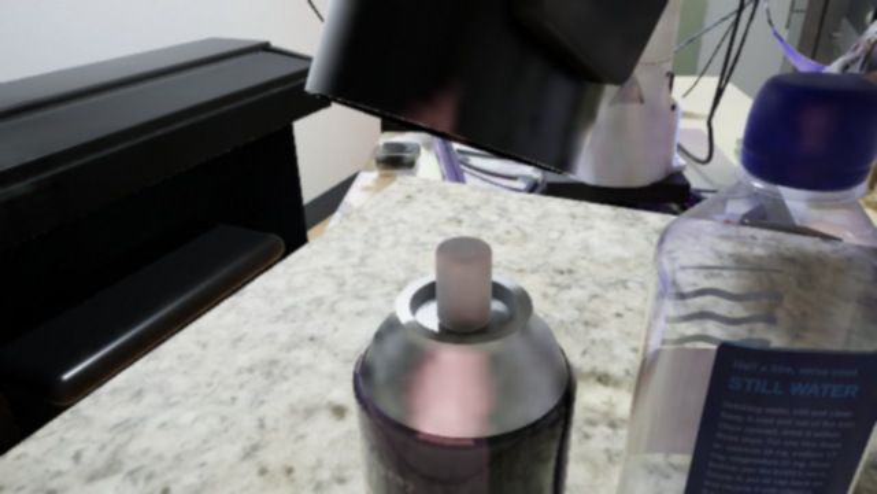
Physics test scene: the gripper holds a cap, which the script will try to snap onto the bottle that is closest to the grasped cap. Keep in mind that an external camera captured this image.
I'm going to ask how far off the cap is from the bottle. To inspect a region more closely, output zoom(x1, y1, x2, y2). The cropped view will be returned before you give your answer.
zoom(190, 0, 620, 430)
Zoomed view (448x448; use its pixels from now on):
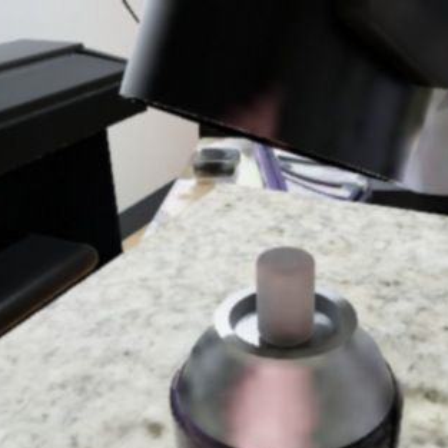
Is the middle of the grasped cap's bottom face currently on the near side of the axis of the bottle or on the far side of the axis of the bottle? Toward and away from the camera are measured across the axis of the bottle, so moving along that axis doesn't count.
near side
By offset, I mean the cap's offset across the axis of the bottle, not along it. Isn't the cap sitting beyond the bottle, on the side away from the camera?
No
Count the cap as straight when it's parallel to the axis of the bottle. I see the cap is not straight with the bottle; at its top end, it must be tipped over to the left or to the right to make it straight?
It must be tipped to the left.
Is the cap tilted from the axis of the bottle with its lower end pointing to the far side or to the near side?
near side
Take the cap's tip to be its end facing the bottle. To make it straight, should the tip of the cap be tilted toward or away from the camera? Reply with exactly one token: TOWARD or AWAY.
AWAY
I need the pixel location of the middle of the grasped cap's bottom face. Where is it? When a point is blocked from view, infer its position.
(261, 142)
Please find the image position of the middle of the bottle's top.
(285, 257)
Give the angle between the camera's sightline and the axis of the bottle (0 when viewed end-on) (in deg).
63 deg
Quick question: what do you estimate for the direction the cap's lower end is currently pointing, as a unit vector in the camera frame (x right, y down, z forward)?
[-0.31, 0.94, 0.15]
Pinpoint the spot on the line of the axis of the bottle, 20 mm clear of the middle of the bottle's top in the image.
(285, 161)
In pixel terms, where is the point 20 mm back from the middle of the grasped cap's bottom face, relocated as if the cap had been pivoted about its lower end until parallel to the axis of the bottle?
(259, 23)
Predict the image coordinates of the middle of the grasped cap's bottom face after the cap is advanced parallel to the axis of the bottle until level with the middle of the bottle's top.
(264, 265)
